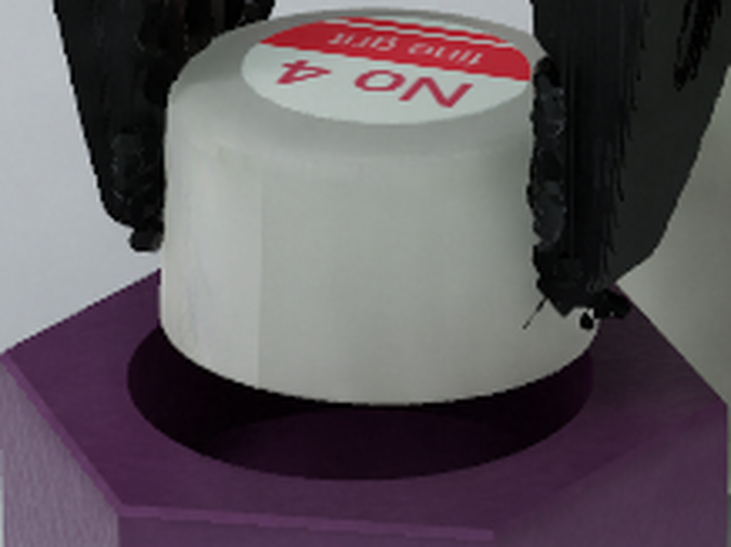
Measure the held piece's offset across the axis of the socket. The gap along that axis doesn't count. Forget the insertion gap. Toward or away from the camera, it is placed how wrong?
Too far away from the camera
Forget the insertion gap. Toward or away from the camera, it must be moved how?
Toward the camera
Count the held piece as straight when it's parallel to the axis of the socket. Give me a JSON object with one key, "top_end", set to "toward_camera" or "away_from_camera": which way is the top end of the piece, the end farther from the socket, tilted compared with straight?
{"top_end": "away_from_camera"}
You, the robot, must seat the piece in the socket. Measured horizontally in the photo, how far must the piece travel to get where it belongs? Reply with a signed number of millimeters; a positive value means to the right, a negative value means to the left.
-1.3 mm
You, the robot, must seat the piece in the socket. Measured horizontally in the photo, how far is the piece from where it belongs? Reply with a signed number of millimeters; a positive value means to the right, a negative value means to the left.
+1.3 mm
